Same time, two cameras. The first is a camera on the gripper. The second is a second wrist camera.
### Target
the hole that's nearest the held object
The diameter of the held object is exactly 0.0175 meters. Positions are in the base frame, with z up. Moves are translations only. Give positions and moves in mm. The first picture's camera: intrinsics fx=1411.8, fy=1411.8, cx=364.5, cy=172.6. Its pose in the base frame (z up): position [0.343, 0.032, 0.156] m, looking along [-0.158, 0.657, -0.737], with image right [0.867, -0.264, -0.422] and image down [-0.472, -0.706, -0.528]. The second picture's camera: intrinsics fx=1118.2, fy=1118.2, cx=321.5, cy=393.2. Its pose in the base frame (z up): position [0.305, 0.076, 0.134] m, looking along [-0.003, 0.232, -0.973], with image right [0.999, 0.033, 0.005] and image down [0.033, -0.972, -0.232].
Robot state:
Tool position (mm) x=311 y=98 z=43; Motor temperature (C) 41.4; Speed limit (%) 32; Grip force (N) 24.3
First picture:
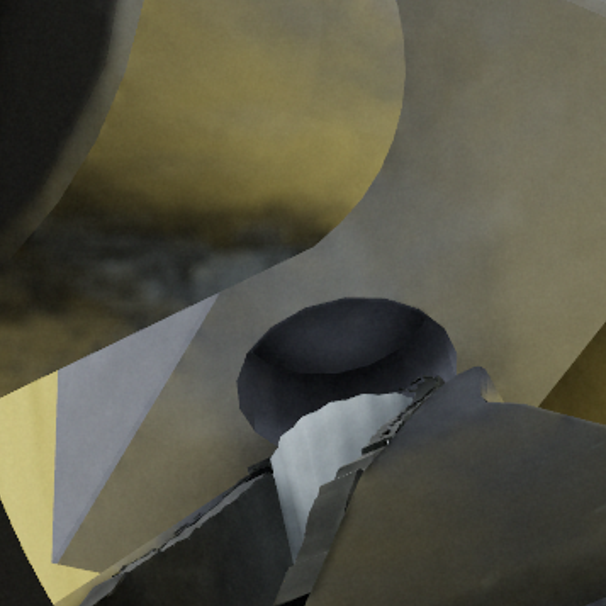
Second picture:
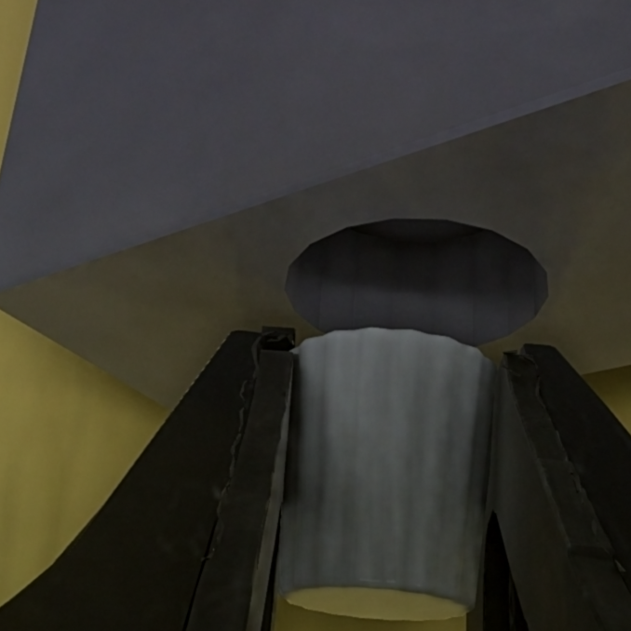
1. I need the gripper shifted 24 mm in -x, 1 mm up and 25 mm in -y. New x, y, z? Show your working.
Now at x=311 y=98 z=43
Move by x=-24 y=-25 z=1
x: 311 - 24 = 287
y: 98 - 25 = 73
z: 43 + 1 = 44
Answer: x=287 y=73 z=44
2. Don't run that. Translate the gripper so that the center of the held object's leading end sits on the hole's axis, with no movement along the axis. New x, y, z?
x=313 y=99 z=47
